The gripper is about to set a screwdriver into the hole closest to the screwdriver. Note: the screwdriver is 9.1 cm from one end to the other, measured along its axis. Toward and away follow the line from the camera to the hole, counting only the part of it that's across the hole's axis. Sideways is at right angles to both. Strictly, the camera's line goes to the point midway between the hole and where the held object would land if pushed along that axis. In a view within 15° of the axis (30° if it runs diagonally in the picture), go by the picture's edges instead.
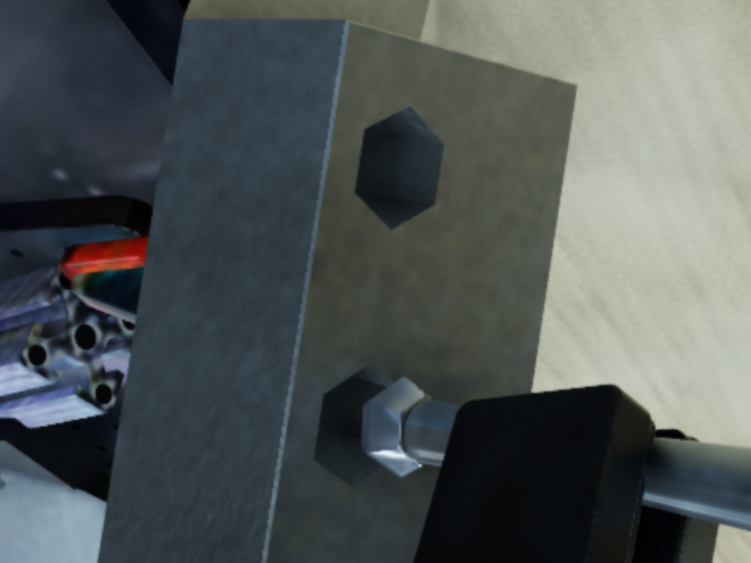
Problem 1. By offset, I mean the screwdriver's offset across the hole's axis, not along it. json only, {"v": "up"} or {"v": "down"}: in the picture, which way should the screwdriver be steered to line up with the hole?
{"v": "down"}

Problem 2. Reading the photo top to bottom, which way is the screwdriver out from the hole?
Toward the top

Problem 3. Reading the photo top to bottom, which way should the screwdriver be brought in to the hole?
Toward the bottom

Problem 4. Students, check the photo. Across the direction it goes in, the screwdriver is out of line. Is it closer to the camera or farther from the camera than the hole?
Closer

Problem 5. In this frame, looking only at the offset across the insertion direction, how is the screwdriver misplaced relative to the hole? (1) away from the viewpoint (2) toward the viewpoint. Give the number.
2

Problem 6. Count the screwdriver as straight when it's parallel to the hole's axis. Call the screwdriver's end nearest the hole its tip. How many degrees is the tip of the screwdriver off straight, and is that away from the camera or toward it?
8°, away from the camera

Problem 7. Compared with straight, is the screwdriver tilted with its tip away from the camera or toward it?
It's tilted with its tip away from the camera.

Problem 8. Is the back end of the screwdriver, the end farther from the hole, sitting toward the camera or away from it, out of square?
Toward the camera

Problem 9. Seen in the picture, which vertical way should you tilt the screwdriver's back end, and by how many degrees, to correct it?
Down, 6°
